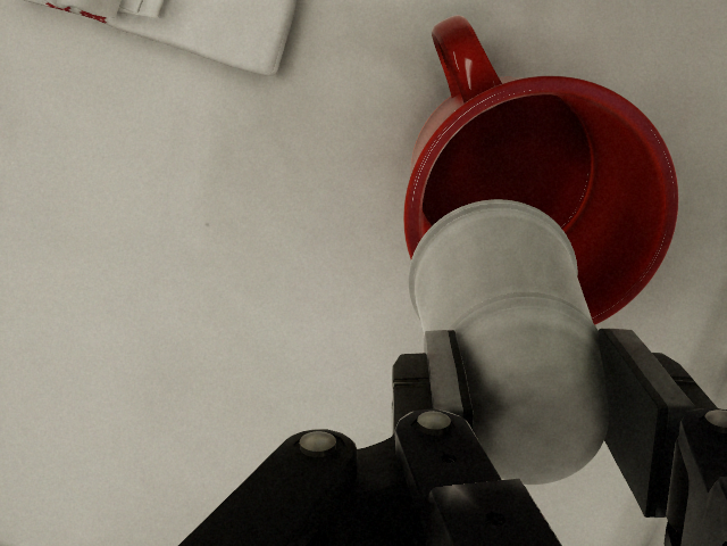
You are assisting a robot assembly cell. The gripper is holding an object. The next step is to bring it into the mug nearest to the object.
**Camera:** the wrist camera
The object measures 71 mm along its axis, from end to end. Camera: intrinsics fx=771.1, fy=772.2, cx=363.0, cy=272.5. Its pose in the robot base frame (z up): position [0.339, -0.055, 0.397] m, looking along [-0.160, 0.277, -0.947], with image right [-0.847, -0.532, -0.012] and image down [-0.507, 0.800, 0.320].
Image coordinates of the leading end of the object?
(491, 277)
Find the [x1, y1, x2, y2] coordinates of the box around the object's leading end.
[408, 198, 575, 349]
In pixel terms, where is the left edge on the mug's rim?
(418, 216)
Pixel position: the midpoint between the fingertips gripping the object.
(520, 371)
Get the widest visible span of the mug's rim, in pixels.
252
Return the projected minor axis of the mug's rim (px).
232
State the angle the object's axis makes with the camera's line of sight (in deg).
27
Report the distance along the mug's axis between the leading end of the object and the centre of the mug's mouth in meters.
0.0511 m
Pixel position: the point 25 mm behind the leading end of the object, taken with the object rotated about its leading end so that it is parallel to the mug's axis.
(506, 311)
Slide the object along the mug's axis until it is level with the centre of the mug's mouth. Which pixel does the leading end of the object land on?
(469, 228)
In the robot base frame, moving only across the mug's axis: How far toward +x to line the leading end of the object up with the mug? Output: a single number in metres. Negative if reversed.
-0.0184
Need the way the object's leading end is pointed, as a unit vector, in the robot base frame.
[0.06, -0.09, -0.99]
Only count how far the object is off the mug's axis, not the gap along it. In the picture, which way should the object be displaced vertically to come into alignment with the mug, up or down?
Up
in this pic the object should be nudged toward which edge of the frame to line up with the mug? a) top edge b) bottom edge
a
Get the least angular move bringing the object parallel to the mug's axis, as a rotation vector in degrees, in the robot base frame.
[5, 3, 0]
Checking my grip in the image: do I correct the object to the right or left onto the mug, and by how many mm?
Right, 24.1 mm
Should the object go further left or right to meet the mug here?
right
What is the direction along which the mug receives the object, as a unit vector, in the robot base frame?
[0.00, 0.00, -1.00]
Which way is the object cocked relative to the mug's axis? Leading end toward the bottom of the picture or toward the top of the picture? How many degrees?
6 degrees up
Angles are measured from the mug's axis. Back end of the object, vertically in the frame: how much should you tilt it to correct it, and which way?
6°, up
